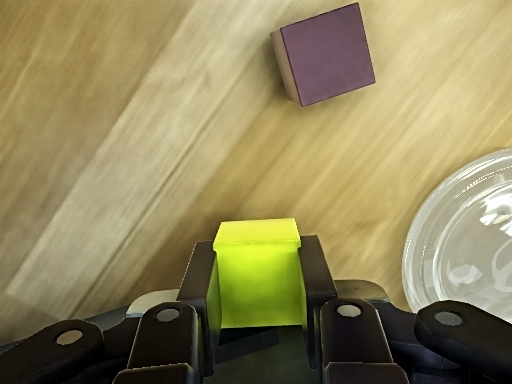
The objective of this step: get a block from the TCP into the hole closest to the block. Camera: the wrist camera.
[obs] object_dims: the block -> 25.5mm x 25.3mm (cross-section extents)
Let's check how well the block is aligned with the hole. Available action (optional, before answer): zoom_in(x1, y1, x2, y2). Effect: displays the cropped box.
zoom_in(140, 104, 420, 384)
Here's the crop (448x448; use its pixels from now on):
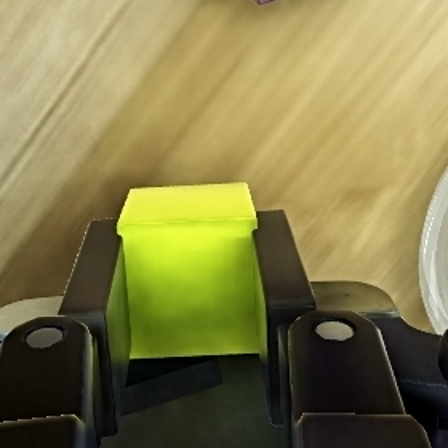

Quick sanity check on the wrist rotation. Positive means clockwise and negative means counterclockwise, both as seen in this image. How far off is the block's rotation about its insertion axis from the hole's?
5°

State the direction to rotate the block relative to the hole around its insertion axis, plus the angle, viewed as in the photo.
counterclockwise, 5°

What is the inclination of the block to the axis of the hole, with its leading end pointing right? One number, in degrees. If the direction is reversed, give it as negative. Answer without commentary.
-15

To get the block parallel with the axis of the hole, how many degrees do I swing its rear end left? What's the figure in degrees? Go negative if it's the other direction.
15

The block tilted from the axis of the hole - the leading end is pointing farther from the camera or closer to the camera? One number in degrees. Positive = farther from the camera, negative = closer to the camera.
-5
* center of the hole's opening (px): (144, 359)
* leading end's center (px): (195, 326)
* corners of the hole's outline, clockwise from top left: (79, 340), (204, 299), (223, 383), (69, 433)
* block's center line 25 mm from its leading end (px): (187, 208)
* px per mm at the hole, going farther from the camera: 2.8
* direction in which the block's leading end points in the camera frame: [0.06, 0.98, 0.19]
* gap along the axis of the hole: 4.6 mm
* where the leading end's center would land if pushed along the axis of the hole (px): (201, 344)
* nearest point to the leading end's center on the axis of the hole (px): (137, 341)
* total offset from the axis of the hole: 12.5 mm
